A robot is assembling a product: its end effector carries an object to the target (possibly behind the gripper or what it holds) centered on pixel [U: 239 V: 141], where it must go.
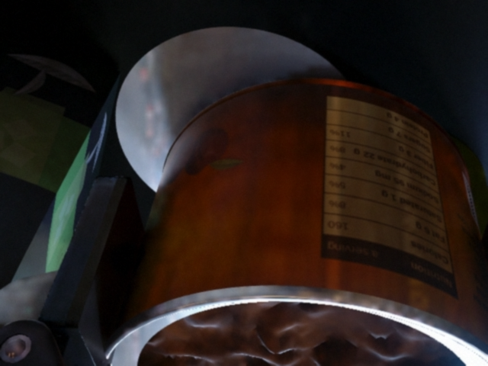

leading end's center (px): (310, 203)
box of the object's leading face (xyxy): [162, 78, 469, 291]
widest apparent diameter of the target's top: 255 px
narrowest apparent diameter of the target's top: 196 px
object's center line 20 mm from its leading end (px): (307, 259)
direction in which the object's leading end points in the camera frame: [0.12, -0.70, 0.70]
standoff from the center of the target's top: 10.2 mm
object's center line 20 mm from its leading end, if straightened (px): (307, 258)
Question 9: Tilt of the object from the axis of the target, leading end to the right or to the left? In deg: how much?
1° left
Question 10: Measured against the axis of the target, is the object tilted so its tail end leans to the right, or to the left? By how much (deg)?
1° right
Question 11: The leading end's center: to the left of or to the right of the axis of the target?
right
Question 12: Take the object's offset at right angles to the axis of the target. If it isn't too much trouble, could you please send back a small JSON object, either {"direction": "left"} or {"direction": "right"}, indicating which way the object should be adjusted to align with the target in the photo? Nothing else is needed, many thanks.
{"direction": "left"}
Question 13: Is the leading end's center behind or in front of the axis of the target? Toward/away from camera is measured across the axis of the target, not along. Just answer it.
behind
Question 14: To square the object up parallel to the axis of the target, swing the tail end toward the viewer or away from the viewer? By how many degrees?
1° toward
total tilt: 1°
